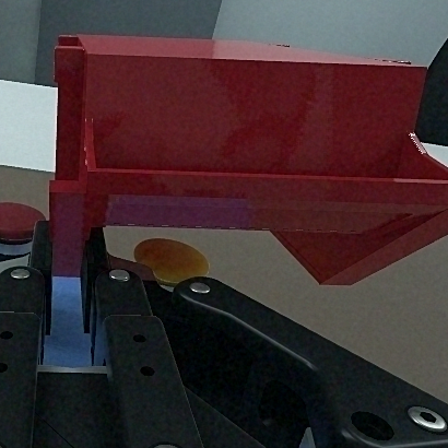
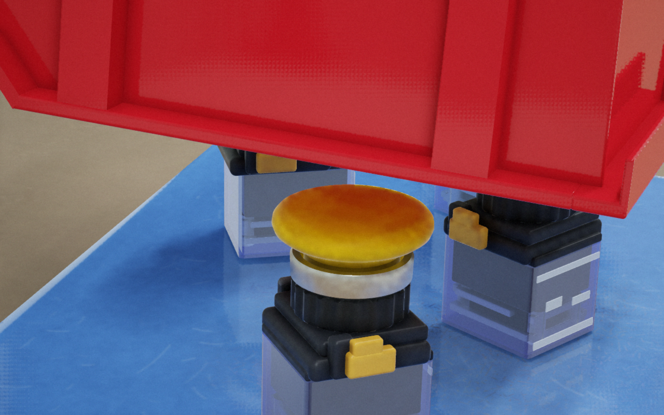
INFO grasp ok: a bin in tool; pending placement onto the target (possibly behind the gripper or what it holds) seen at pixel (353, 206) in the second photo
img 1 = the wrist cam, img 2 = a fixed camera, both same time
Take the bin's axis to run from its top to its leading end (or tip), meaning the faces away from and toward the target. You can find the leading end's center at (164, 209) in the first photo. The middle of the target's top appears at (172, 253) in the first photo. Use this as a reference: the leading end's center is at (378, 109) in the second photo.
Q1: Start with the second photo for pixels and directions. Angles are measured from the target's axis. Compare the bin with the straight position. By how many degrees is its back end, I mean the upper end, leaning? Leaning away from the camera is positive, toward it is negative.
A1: +5°

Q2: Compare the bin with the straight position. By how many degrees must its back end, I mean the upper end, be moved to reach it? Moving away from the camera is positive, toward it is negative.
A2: -5°

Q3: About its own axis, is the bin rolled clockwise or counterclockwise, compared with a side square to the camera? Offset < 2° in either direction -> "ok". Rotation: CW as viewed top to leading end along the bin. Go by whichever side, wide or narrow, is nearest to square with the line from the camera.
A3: Clockwise

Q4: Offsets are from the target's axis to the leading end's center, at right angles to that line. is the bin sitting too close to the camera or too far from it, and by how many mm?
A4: too far from the camera, 8.2 mm

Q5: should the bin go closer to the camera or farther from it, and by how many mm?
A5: closer to the camera, 8.2 mm

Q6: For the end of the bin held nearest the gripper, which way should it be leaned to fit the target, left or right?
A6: left

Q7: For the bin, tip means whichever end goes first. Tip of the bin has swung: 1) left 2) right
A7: 1
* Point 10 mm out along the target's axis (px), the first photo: (177, 236)
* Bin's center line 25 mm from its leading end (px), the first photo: (172, 160)
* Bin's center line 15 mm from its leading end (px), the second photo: (384, 49)
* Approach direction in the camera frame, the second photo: [-0.02, 0.93, 0.37]
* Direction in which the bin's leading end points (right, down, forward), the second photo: [-0.09, 0.95, 0.30]
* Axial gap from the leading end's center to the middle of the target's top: 22.5 mm
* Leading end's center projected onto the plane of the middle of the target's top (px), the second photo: (375, 195)
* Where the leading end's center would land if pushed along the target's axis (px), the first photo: (154, 248)
